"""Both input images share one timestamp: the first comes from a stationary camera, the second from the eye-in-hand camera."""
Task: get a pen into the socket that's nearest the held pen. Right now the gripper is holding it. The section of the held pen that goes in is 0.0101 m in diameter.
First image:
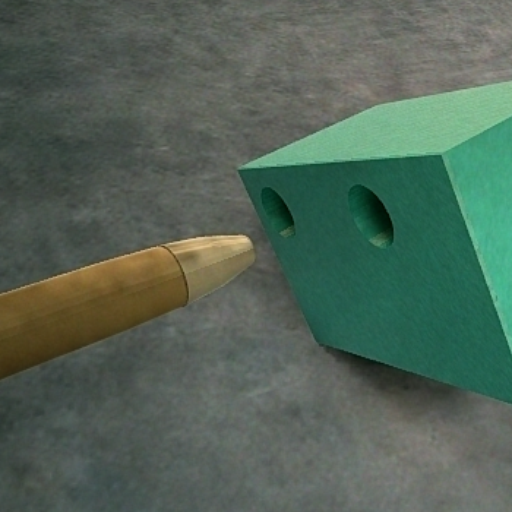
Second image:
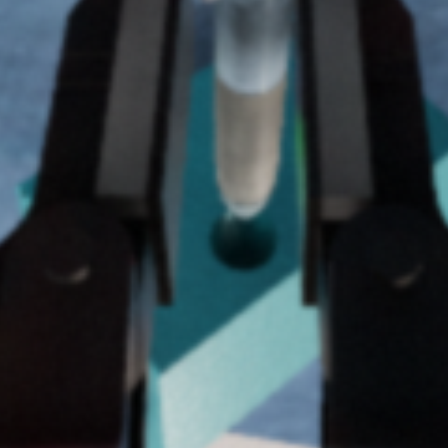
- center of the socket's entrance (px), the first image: [370, 216]
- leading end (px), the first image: [249, 248]
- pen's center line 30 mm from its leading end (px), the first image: [53, 318]
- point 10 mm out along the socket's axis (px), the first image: [328, 240]
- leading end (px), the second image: [244, 205]
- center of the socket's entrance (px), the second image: [243, 238]
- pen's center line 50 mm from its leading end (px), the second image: [250, 78]
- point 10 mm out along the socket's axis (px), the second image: [244, 210]
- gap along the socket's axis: 26 mm
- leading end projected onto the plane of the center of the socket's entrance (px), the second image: [243, 282]
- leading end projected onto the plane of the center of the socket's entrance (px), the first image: [373, 183]
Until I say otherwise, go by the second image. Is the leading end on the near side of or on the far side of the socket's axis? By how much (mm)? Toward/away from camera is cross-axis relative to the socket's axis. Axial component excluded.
near side, 9 mm
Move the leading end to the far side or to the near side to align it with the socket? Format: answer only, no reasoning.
far side
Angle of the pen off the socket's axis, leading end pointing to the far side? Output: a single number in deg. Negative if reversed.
+12
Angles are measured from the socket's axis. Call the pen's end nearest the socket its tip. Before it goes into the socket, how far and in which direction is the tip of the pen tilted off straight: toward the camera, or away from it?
12° away from the camera
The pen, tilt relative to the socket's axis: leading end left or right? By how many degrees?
left, 1°
